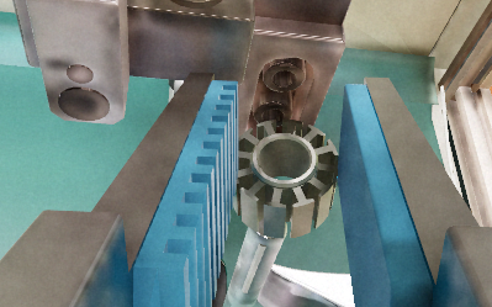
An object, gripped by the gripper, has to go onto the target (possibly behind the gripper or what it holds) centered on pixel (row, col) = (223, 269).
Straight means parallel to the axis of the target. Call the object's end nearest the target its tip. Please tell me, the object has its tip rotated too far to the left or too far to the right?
Too far to the right.
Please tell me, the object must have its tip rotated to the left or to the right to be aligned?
To the left.
